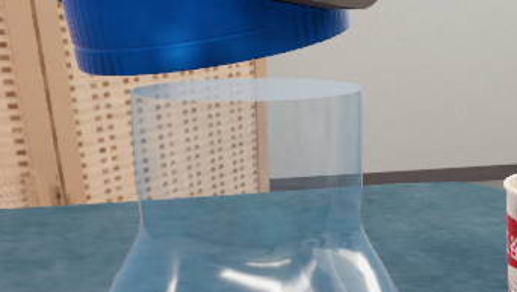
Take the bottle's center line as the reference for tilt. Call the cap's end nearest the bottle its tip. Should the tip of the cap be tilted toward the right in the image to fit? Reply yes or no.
no
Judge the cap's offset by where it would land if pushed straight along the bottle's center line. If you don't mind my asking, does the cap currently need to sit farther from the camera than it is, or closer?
closer
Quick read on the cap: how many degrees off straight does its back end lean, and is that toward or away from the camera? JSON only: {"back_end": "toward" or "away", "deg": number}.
{"back_end": "toward", "deg": 5}
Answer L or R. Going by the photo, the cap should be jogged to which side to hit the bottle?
R
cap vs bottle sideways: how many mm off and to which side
4.5 mm, left
